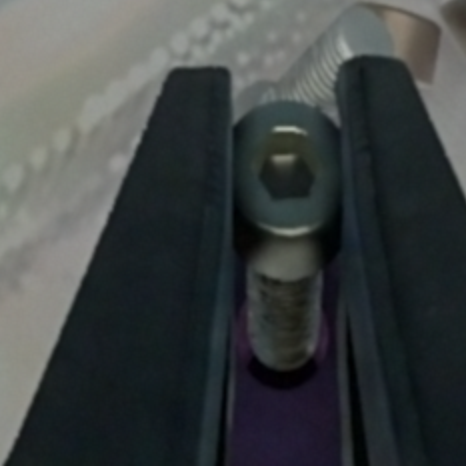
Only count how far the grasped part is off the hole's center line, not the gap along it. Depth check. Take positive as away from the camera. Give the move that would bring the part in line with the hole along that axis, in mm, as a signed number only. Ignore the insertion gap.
+2

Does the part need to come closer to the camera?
No.

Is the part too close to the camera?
Yes.

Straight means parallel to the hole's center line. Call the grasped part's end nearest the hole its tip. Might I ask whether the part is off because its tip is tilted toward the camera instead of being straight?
Yes

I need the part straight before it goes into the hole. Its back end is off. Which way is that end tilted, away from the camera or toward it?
Away from the camera.
